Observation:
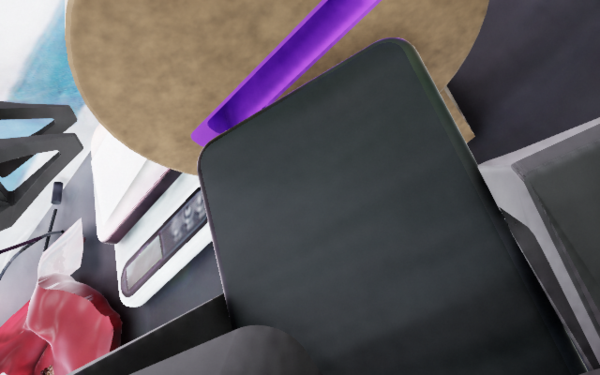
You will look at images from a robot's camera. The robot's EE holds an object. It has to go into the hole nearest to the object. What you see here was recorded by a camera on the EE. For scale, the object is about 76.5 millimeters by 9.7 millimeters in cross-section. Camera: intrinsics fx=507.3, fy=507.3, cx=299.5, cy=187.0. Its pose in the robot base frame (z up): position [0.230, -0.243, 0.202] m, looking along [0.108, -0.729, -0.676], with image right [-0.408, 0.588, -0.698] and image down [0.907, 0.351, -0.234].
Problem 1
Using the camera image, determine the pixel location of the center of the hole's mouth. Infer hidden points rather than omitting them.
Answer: [292, 58]
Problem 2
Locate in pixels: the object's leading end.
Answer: [293, 97]
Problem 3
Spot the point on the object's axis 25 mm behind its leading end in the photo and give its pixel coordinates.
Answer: [317, 163]
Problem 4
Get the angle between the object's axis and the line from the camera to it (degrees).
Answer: 53 deg
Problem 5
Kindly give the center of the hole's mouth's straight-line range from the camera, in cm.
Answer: 16.5 cm
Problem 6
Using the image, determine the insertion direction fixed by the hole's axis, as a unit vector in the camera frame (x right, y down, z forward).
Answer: [-0.24, -0.81, 0.53]
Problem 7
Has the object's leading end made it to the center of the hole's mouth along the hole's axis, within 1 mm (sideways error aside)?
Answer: no
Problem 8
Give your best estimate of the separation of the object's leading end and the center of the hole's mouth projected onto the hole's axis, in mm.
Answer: 12.6 mm
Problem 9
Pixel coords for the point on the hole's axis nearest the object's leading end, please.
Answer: [302, 86]
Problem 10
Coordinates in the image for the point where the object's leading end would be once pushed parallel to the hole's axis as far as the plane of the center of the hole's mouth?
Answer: [284, 68]
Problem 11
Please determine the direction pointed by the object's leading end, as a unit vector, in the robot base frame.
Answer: [-0.60, -0.80, 0.08]
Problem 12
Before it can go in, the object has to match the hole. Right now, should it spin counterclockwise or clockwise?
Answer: counterclockwise
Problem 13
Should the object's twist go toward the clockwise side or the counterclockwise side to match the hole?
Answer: counterclockwise
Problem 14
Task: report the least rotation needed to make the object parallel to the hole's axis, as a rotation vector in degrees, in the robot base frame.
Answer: [4, -3, 2]
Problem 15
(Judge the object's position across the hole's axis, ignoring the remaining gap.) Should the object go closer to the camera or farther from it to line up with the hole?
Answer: Closer
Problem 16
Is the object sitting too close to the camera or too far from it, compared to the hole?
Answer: Too far
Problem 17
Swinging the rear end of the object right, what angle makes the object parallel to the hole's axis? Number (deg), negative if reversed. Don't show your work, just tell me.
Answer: -1
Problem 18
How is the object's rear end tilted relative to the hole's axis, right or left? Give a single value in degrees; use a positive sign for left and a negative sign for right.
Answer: -1
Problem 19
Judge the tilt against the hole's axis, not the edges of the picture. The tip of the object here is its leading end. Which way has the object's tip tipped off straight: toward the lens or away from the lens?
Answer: Toward the lens, by 5°.
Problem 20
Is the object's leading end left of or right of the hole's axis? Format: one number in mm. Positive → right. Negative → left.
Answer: -3.5
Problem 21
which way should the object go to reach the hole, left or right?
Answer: right
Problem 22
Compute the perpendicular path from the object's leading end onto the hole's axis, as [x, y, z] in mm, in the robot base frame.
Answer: [-3.8, 2.7, 0.6]
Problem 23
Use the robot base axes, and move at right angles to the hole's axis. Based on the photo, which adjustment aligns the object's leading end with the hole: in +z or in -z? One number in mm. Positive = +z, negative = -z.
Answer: +0.6
